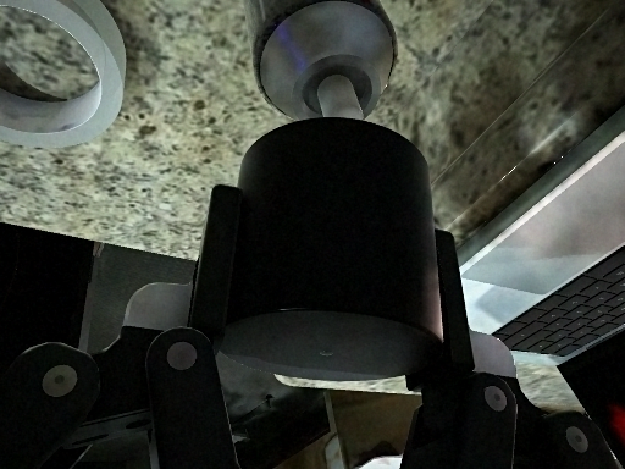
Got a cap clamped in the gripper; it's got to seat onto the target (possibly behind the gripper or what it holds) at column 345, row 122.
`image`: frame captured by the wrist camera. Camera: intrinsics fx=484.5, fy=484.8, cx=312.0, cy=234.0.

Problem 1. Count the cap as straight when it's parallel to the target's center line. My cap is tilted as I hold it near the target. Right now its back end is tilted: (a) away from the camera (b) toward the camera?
a
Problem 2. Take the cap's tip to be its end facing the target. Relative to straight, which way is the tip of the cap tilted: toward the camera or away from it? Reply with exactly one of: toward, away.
toward
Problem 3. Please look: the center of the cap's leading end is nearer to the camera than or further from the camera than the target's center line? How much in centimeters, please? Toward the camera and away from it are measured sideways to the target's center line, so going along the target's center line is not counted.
Nearer, 0.36 cm
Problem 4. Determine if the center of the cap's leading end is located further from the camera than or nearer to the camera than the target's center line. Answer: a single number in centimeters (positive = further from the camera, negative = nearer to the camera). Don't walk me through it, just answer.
-0.36
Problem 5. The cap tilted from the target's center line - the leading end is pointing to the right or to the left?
Right
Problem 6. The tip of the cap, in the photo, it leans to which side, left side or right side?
right
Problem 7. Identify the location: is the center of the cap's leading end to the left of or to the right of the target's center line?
Left
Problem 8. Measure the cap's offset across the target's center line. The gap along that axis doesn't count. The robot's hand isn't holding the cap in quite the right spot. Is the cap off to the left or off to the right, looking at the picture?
It's off to the left.
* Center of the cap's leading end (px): [333, 183]
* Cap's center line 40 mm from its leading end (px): [327, 323]
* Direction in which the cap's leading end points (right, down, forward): [0.06, -0.86, 0.51]
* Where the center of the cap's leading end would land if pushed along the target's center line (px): [317, 122]
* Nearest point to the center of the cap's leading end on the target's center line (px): [365, 183]
